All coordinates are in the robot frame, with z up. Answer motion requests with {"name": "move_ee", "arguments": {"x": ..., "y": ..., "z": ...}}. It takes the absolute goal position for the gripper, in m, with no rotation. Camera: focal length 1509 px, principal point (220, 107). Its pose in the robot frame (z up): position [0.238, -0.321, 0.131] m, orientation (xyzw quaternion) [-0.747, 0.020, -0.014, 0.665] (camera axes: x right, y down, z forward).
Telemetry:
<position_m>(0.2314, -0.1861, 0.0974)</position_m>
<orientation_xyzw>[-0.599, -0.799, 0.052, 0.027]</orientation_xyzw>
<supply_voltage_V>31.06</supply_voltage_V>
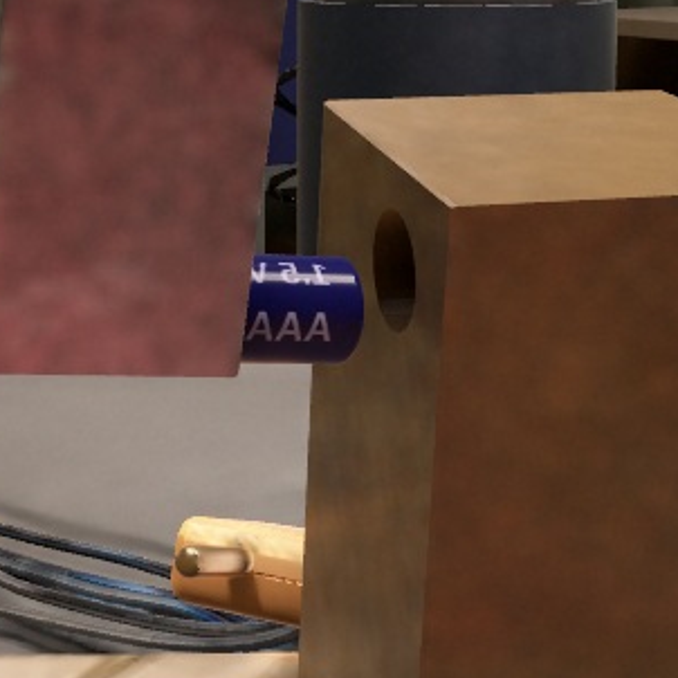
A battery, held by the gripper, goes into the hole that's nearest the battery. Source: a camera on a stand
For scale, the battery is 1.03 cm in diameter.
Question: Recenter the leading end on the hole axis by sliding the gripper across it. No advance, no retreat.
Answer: {"name": "move_ee", "arguments": {"x": 0.2304, "y": -0.1810, "z": 0.0998}}
